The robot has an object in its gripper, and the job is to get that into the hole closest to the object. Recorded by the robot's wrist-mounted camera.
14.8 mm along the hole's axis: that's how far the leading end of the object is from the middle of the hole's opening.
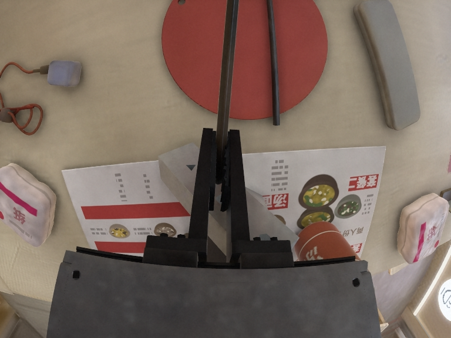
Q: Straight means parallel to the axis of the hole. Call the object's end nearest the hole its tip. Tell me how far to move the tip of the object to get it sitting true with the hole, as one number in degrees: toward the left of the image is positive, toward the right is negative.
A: 2°

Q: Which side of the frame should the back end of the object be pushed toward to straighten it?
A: Right

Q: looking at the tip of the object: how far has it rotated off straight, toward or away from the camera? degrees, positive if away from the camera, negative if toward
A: -7°

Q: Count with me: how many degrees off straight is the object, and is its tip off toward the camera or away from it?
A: 7 degrees, toward the camera.

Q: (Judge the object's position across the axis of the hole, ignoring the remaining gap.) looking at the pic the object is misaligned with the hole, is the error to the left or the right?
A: to the left

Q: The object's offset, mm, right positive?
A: -5.3 mm
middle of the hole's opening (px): (223, 199)
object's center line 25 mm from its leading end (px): (220, 150)
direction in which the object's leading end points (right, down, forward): [-0.08, 0.82, 0.56]
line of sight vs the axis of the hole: 41°
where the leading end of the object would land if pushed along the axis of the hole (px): (216, 195)
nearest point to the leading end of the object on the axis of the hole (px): (225, 185)
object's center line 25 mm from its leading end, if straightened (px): (221, 153)
